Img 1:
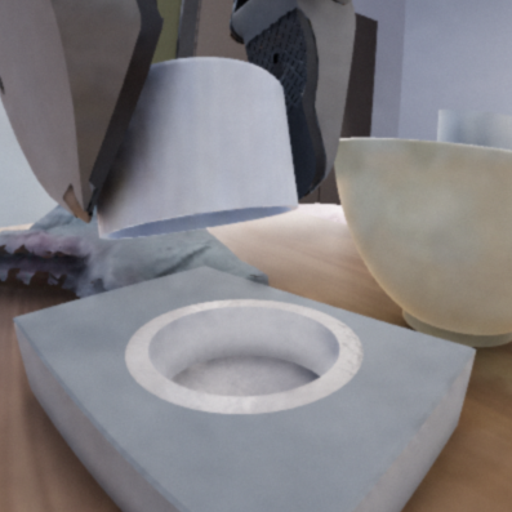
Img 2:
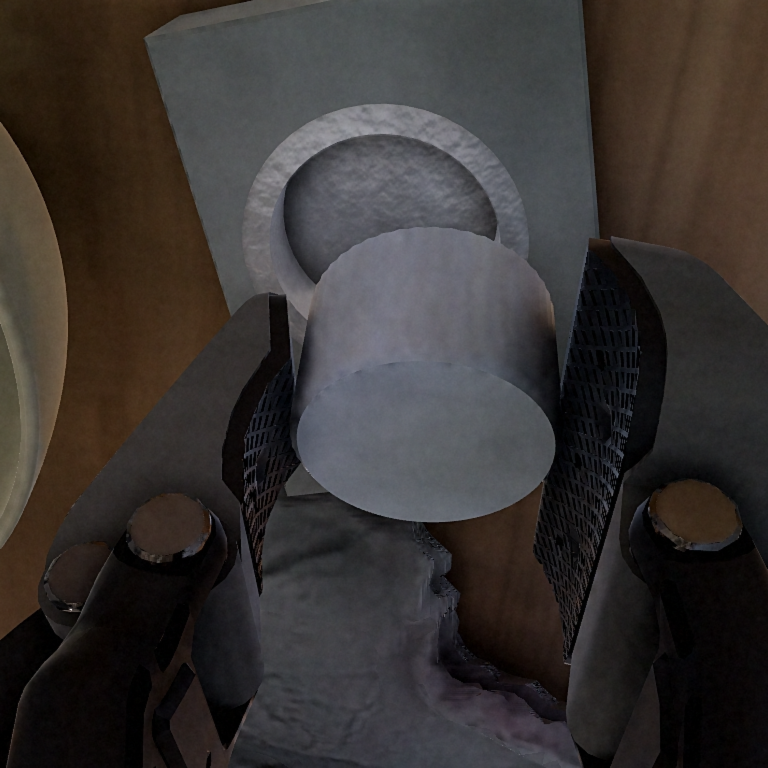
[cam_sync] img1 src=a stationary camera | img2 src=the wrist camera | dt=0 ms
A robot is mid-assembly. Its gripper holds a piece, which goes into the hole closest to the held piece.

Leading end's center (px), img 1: [199, 222]
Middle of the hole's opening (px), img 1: [243, 341]
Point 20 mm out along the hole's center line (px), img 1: [242, 249]
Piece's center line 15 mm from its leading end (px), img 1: [190, 143]
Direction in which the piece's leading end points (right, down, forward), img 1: [0.14, 0.99, 0.10]
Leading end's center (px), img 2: [430, 324]
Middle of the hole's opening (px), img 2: [384, 249]
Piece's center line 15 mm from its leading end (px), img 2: [427, 399]
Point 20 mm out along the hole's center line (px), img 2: [374, 299]
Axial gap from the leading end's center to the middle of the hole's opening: 26.0 mm
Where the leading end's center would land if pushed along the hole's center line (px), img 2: [435, 255]
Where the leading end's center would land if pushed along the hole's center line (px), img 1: [204, 351]

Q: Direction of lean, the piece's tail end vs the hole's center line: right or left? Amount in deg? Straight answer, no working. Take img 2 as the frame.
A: 2° right

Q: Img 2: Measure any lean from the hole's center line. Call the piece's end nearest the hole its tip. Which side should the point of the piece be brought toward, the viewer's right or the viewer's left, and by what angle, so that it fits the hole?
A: The viewer's right, 2°

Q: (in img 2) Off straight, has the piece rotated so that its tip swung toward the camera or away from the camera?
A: Toward the camera
